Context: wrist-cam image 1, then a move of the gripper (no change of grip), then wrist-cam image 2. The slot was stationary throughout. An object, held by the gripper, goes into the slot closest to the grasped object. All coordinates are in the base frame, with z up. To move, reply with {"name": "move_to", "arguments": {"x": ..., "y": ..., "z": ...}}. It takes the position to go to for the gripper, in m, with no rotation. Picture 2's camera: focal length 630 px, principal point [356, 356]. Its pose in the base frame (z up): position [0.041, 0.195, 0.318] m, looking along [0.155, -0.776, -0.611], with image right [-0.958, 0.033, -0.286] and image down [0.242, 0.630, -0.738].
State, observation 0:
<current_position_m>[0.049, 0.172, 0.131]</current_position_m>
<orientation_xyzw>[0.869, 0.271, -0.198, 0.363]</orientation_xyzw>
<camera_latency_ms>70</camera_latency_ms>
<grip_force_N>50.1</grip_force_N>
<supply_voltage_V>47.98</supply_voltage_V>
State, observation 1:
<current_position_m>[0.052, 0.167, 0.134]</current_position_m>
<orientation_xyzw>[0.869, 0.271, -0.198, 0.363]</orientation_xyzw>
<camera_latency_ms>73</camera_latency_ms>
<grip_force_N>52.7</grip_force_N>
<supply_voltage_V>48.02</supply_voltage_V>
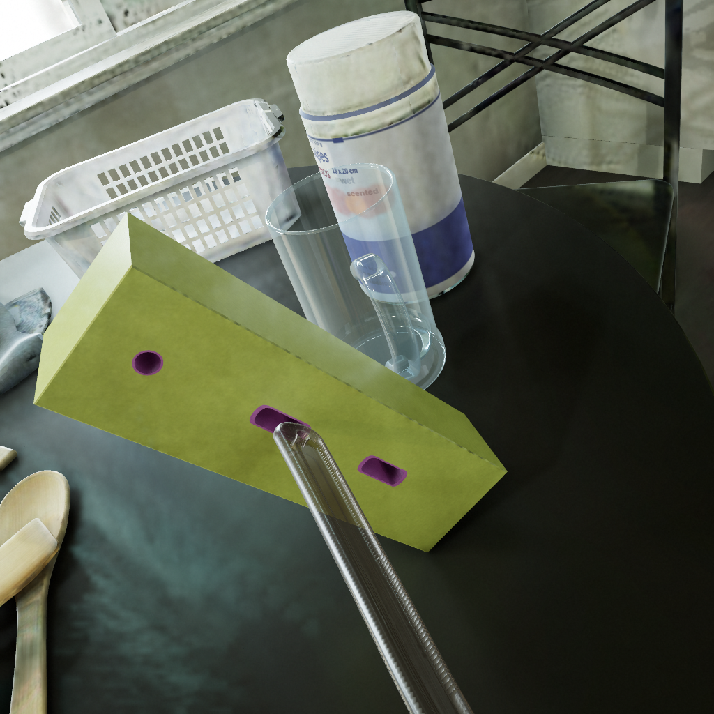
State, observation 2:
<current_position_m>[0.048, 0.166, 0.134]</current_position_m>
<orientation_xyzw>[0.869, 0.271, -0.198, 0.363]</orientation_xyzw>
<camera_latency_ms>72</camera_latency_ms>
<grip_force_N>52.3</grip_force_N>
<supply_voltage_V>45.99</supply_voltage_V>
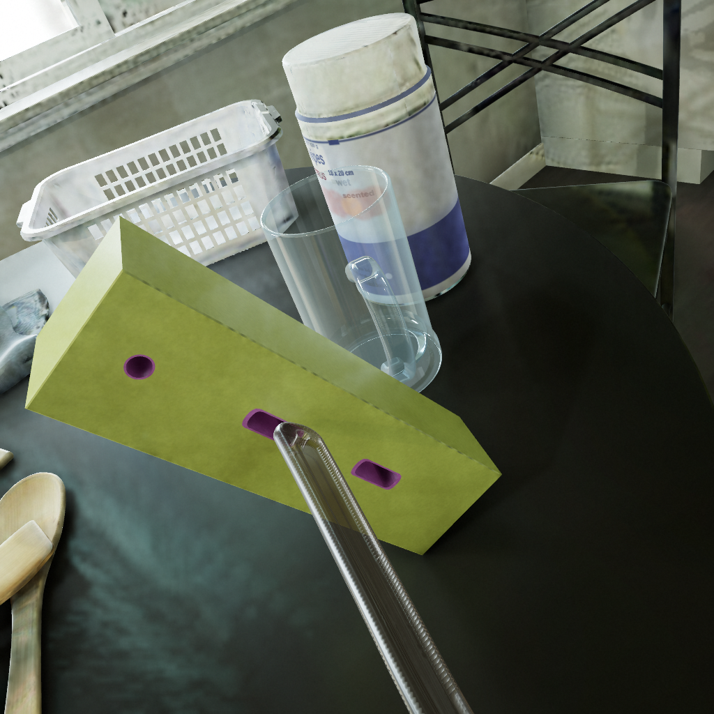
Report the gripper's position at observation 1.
[0.052, 0.167, 0.134]

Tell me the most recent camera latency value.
72 ms

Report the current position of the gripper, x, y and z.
[0.048, 0.166, 0.134]
